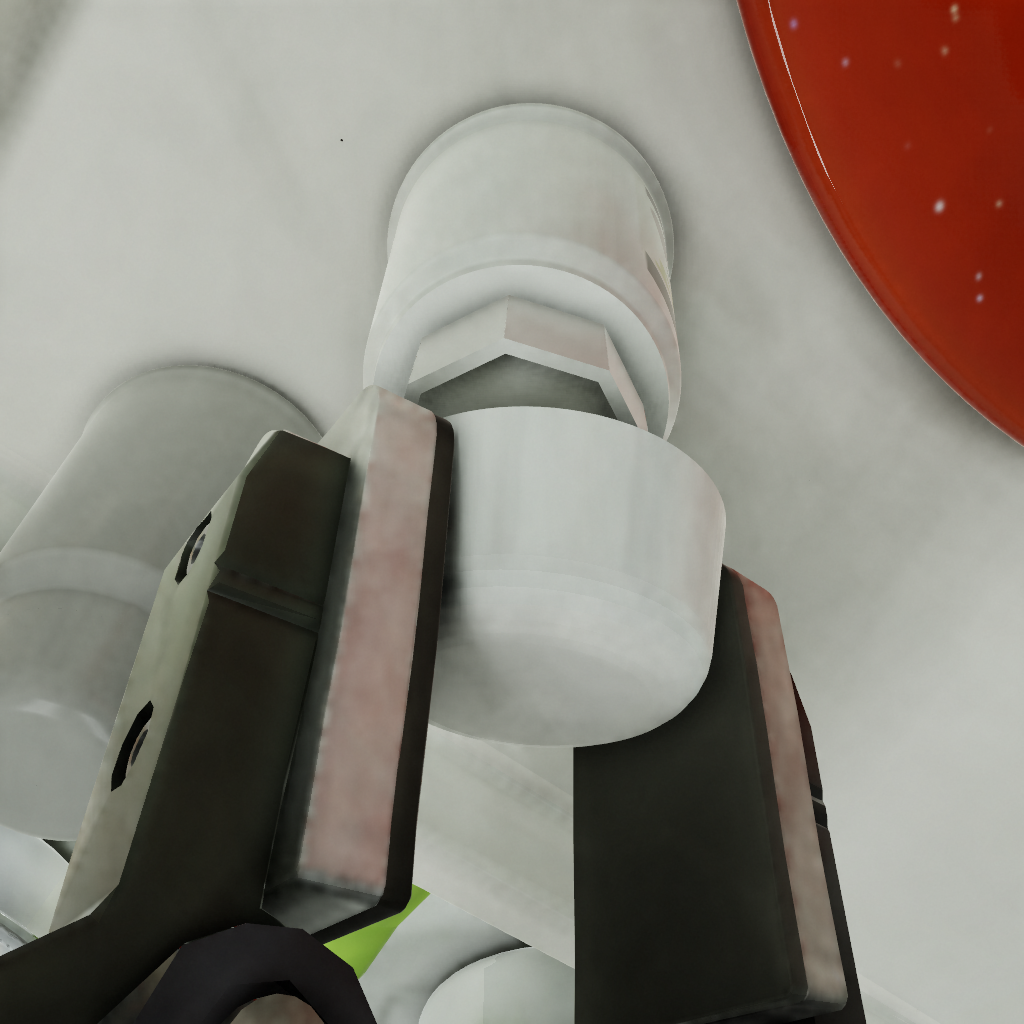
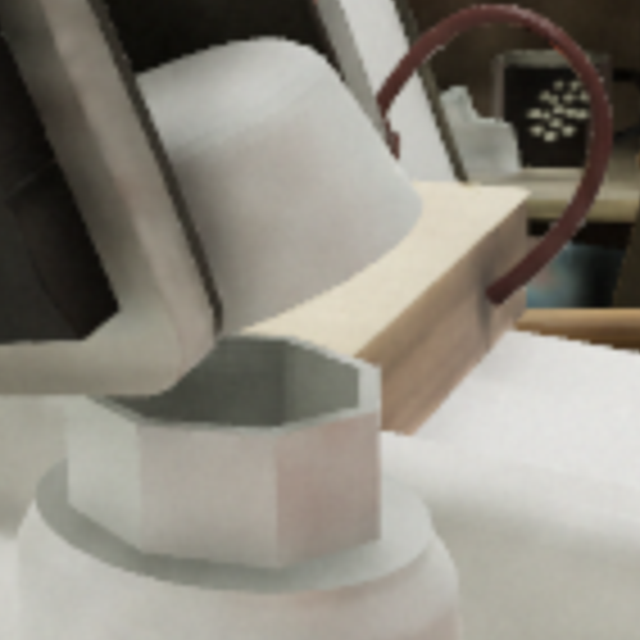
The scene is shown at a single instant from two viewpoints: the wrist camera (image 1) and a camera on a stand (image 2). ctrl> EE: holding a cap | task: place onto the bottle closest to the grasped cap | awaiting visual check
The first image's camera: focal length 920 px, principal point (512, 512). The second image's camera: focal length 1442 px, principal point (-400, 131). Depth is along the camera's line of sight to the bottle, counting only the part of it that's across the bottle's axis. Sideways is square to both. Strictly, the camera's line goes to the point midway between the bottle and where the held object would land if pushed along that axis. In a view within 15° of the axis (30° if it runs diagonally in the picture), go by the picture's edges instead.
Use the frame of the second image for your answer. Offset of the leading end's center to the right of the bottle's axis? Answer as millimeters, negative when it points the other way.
0.3
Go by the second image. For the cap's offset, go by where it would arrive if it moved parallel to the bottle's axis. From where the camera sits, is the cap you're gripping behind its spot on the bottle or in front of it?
In front
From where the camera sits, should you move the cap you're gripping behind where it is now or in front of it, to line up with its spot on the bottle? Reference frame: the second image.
Behind
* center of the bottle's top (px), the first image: (516, 464)
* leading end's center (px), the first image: (539, 526)
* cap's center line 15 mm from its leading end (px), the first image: (526, 683)
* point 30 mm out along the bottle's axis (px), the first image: (502, 677)
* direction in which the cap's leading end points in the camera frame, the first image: [0.09, -0.82, 0.56]
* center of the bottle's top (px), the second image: (220, 376)
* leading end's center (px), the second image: (221, 269)
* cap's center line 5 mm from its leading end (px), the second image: (194, 217)
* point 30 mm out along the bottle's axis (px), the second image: (210, 38)
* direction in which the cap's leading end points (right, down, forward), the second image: [0.46, 0.89, 0.03]
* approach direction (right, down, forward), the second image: [0.10, 0.98, 0.18]
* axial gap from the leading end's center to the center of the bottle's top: 10.5 mm
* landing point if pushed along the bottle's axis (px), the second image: (224, 387)
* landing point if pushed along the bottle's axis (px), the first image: (541, 466)
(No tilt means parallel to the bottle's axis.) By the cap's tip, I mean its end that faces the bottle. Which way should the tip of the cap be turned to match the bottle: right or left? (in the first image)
Left
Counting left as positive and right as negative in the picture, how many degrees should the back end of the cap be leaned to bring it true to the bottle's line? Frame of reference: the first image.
-2.5°
